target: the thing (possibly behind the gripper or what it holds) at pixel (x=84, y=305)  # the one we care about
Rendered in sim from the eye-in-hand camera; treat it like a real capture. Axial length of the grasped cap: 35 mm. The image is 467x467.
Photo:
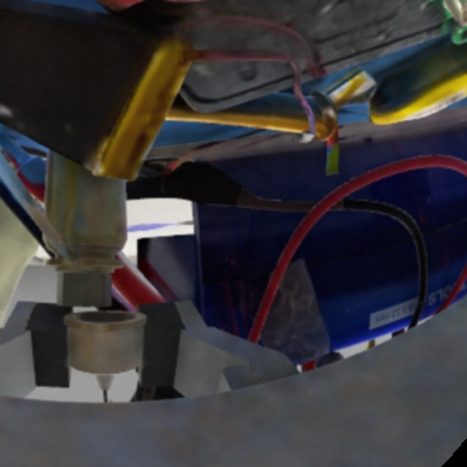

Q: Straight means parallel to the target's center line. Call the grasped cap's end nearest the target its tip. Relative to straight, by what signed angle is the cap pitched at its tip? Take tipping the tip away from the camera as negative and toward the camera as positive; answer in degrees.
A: +5°
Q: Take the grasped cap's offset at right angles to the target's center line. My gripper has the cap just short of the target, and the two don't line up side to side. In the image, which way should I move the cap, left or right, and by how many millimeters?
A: Left, 5.1 mm
